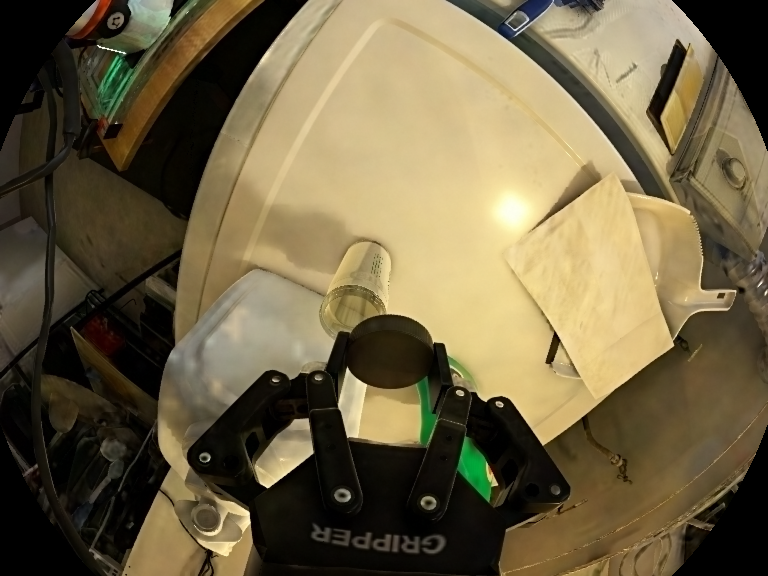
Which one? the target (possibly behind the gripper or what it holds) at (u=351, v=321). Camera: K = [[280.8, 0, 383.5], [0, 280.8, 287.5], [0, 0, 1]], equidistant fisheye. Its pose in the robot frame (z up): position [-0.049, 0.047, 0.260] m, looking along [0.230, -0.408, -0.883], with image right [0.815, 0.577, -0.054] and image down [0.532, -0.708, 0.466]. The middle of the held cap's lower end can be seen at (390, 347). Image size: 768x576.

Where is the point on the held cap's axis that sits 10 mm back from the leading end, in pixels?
(389, 359)
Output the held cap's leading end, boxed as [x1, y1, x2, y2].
[347, 313, 432, 374]
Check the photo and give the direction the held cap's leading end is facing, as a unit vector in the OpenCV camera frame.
[0.04, -0.54, 0.84]
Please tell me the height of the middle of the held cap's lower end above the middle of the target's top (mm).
22.8
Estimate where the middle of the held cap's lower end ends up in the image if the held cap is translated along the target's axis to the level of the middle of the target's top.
(391, 325)
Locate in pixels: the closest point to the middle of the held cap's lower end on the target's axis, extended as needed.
(346, 342)
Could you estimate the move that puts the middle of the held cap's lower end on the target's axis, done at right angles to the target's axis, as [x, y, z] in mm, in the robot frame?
[-23.2, -13.3, 0.0]
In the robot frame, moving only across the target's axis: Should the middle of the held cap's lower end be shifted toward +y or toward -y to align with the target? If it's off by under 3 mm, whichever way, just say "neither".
-y
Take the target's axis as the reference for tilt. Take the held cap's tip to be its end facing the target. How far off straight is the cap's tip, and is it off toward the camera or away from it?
5°, toward the camera
